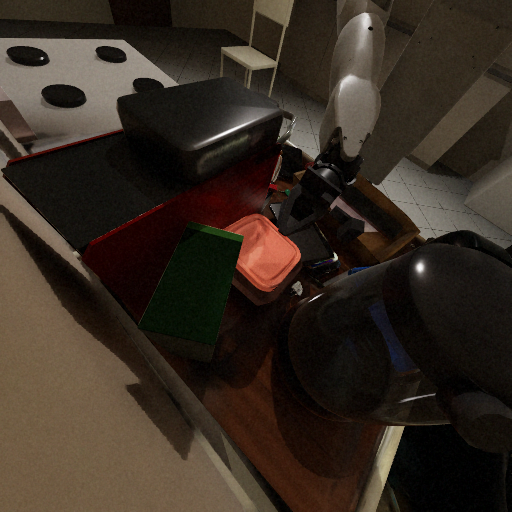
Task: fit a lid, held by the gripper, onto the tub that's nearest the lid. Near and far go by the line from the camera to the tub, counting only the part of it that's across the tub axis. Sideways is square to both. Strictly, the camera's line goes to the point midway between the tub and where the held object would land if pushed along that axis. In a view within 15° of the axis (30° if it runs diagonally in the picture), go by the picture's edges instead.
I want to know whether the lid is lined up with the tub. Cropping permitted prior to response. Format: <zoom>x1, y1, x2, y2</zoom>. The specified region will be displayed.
<zoom>150, 170, 330, 350</zoom>
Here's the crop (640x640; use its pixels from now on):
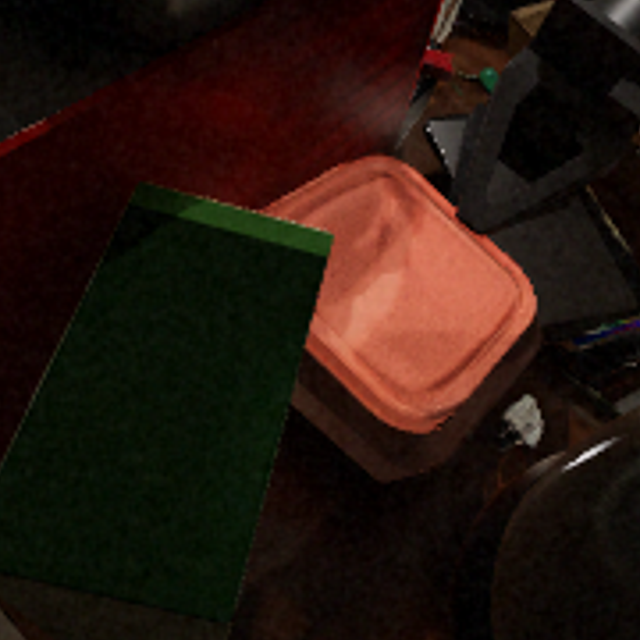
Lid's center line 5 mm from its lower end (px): (398, 274)

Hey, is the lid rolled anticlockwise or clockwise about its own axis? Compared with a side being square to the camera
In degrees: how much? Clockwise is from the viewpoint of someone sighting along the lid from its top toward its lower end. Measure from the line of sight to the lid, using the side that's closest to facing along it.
9° clockwise
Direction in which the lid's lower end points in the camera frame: [-0.42, 0.55, 0.72]
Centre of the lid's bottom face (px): (392, 281)

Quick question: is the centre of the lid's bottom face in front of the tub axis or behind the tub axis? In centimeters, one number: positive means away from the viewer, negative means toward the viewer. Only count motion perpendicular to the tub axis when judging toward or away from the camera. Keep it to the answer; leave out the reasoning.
+0.61

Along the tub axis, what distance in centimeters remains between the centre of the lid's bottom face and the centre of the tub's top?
Unclear at this size: about 0.00 to 2.70 cm. A closer look would settle it.

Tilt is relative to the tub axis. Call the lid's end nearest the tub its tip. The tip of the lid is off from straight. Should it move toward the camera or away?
away

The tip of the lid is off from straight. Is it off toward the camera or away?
toward
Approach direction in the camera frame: [-0.21, 0.51, 0.83]

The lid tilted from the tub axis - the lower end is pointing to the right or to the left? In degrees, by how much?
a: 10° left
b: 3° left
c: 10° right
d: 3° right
a

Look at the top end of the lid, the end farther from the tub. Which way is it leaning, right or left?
Right
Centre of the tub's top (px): (405, 327)
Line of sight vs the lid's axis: 46°
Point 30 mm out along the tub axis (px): (423, 289)
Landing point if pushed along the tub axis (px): (383, 304)
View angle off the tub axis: 33°
